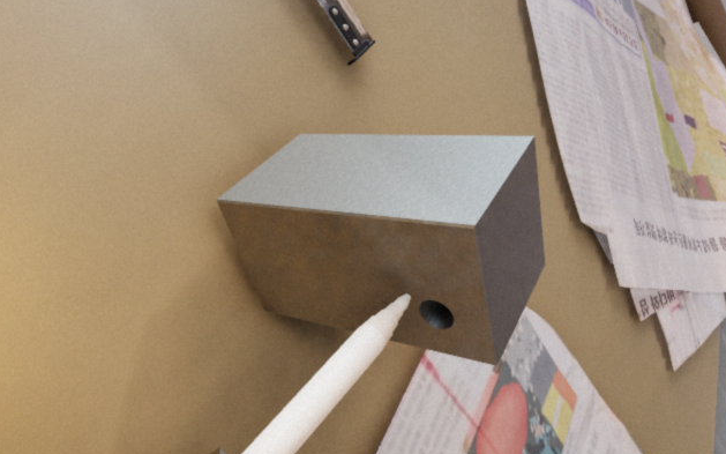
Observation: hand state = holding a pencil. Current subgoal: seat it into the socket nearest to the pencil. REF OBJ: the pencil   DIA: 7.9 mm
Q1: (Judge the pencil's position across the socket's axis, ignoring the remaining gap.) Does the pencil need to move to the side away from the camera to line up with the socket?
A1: Yes
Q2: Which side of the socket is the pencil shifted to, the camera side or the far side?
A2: The camera side, 2.8 mm.
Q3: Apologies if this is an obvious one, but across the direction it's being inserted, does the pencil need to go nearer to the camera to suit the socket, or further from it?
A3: further
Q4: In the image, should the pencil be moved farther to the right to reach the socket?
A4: Yes
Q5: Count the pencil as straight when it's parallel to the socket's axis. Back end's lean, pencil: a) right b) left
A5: b
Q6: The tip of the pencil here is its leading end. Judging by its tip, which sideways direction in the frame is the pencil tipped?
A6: Right
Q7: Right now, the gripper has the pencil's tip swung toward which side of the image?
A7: Right
